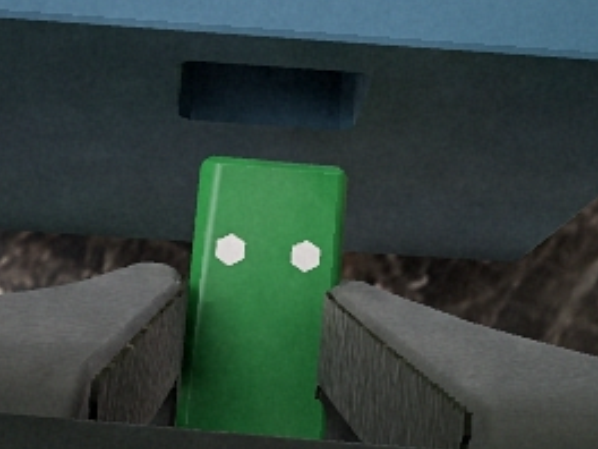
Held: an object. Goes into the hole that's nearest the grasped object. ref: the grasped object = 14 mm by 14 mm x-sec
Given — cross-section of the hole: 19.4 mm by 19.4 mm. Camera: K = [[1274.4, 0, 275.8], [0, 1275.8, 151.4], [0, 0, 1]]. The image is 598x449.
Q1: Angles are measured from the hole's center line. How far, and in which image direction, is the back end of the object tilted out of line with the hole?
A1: 1.5° to the left
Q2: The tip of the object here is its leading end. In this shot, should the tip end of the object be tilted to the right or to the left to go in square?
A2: It should be tilted to the left.
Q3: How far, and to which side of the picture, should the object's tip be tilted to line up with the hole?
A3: 1.5° to the left
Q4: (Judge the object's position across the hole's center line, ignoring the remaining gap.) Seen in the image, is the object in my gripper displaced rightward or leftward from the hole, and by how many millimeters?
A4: Rightward, 0.7 mm
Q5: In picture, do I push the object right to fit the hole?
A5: No
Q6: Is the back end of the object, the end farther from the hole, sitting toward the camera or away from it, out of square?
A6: Away from it
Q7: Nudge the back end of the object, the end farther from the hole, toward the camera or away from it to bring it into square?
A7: Toward the camera
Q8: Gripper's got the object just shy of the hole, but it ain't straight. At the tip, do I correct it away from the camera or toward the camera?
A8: Away
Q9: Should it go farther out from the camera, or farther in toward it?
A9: Farther out from the camera, 3.1 mm.
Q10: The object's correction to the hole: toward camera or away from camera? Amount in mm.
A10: Away from camera, 3.1 mm.
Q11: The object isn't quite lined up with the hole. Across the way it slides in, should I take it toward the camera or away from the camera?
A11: away
